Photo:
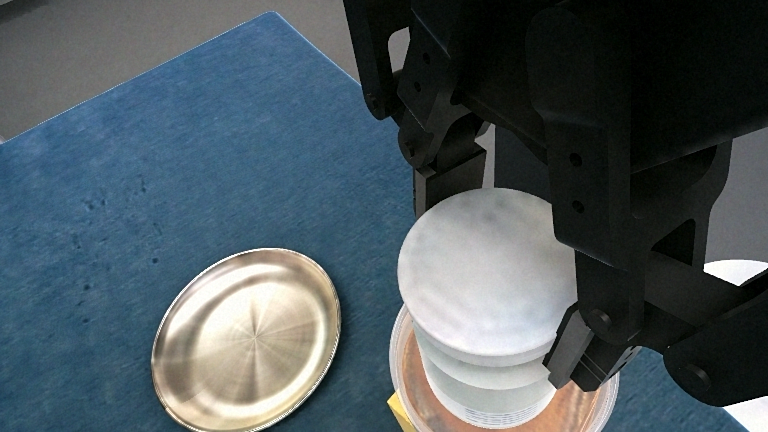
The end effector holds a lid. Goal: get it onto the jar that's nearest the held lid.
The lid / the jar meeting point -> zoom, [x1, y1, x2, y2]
[300, 92, 640, 432]
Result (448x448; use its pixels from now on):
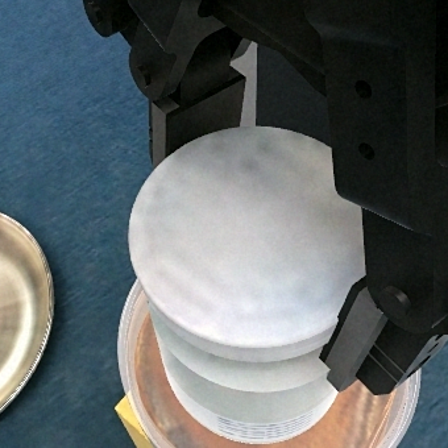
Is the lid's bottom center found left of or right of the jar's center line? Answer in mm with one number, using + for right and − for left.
-0.3
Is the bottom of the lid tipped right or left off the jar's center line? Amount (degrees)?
Right, 3 degrees
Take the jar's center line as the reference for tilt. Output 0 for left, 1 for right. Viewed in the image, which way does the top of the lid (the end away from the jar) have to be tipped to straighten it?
1
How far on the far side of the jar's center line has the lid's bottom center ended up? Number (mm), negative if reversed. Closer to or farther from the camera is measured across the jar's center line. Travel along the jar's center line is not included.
+5.7
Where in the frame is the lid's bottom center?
(251,245)
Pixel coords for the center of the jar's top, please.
(252,283)
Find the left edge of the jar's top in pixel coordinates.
(145,277)
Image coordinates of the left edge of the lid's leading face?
(137,243)
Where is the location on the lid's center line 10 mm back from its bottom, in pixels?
(249,223)
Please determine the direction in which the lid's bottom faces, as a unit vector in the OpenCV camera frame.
[0.23, 0.56, 0.80]
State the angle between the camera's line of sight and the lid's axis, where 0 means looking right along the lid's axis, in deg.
27 degrees
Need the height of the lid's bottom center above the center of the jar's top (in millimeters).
7.2 mm
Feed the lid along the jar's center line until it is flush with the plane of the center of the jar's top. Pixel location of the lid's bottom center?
(251,261)
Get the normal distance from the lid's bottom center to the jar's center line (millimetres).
5.7 mm
